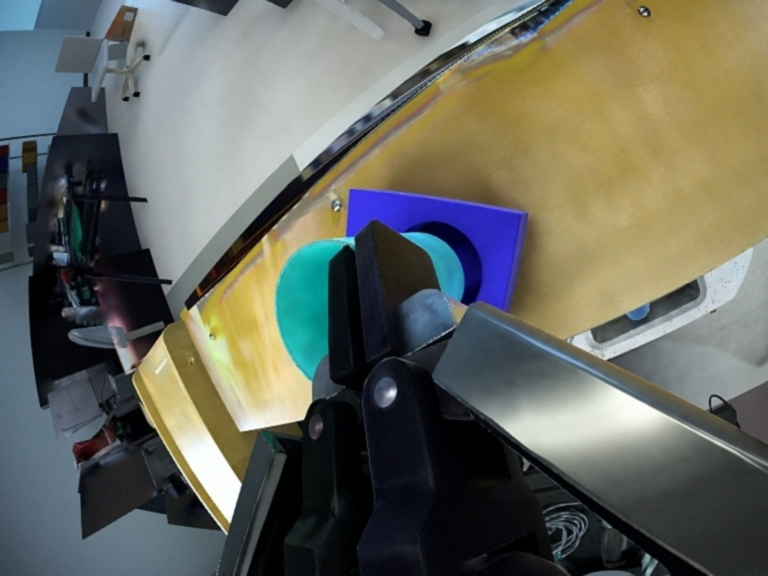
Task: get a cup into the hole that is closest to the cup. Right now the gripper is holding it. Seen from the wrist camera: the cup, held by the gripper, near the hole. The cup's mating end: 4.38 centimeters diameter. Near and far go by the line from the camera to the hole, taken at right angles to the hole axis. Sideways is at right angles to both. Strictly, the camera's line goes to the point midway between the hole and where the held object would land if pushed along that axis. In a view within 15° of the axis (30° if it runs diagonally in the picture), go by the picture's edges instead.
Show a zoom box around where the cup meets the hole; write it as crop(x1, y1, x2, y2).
crop(330, 160, 540, 370)
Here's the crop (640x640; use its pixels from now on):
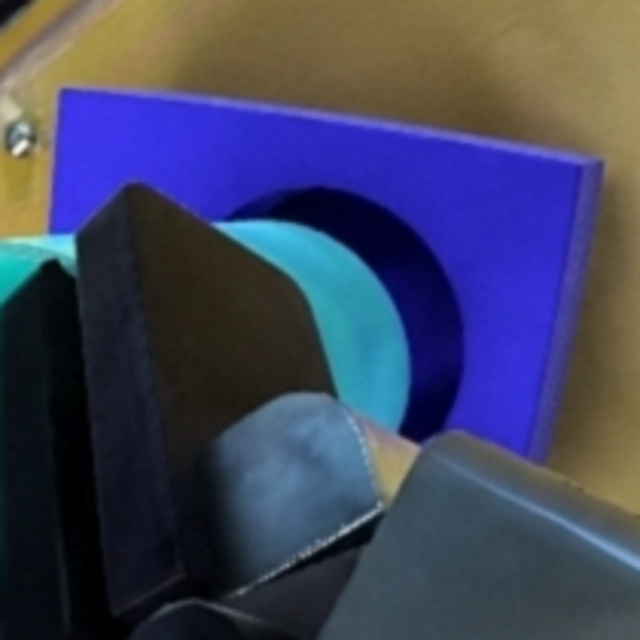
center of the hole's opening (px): (313, 341)
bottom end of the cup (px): (275, 363)
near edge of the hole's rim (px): (445, 271)
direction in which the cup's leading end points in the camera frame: [0.49, -0.23, 0.84]
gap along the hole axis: 7.5 mm
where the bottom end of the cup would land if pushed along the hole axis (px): (294, 353)
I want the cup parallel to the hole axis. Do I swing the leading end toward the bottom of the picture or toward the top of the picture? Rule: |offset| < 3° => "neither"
neither
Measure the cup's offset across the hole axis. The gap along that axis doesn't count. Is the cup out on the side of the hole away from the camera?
Yes
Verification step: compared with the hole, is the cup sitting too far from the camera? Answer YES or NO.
YES
